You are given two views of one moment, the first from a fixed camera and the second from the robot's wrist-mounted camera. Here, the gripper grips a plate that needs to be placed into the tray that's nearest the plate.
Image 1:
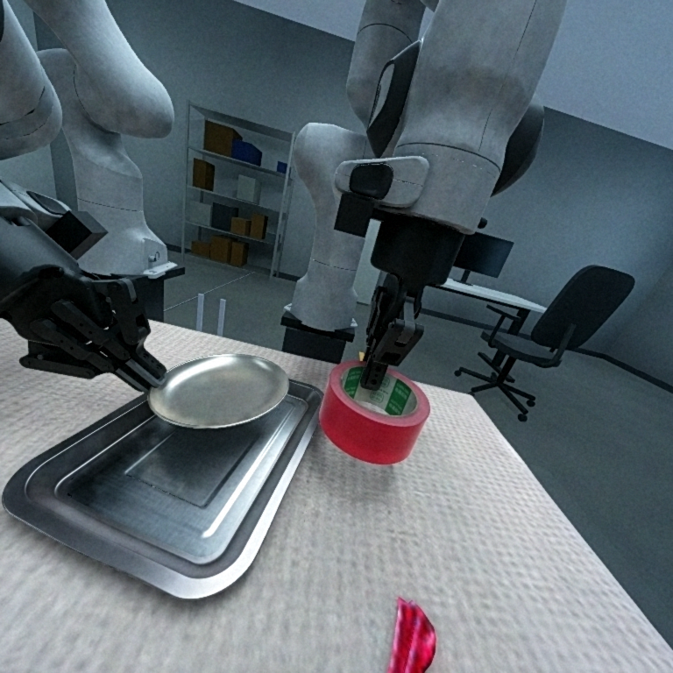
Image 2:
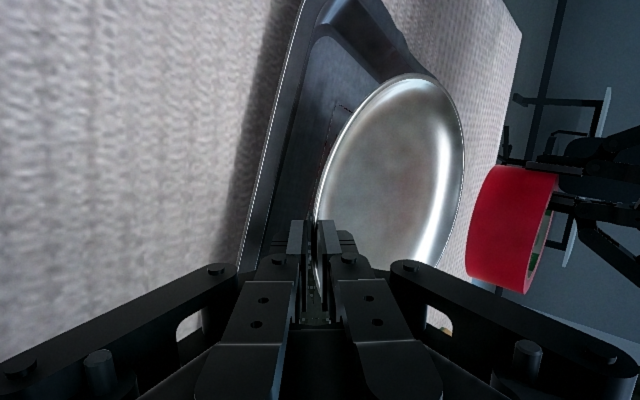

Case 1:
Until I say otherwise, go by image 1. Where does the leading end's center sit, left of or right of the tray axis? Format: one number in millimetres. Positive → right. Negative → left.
3
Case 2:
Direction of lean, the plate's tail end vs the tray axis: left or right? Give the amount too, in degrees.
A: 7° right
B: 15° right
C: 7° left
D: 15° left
C
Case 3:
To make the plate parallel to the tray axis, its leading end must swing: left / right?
left
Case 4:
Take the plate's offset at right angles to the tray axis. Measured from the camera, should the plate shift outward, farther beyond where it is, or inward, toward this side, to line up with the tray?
Inward
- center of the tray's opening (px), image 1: (218, 425)
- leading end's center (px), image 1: (225, 392)
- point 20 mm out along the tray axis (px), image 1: (220, 409)
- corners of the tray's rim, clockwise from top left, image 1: (3, 488), (218, 356), (323, 394), (219, 592)
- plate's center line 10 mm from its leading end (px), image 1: (224, 384)
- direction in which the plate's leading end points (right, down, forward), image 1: [-0.12, 0.92, 0.38]
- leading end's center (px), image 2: (386, 202)
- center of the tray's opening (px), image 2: (355, 237)
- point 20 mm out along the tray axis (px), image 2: (383, 246)
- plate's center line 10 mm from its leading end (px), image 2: (401, 206)
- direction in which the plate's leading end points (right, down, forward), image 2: [-0.70, -0.22, 0.68]
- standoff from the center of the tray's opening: 20 mm
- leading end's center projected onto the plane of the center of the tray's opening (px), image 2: (356, 195)
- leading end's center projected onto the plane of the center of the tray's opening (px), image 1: (223, 407)
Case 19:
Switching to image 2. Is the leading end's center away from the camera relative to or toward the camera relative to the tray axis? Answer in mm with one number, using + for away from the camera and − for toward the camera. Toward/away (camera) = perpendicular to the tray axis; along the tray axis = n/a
-13
